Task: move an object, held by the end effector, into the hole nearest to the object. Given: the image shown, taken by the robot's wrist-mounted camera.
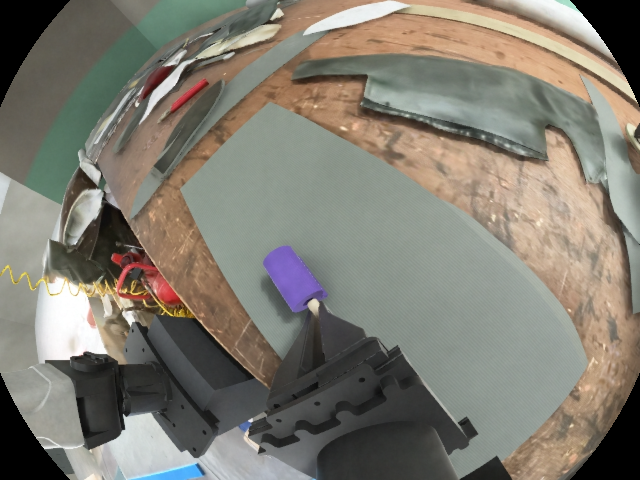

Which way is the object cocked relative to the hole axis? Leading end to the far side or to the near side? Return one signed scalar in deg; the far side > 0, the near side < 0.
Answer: 0

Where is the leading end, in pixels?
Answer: [310, 300]

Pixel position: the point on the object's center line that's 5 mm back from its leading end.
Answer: [314, 306]

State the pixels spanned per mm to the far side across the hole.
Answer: 0.4

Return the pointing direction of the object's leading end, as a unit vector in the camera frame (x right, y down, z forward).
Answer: [-0.56, -0.71, 0.43]

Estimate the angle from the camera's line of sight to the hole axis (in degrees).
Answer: 75

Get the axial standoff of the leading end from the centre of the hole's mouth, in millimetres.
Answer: 0.6

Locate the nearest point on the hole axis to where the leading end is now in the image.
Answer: [308, 302]

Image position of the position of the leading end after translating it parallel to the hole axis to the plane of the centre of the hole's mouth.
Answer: [310, 300]
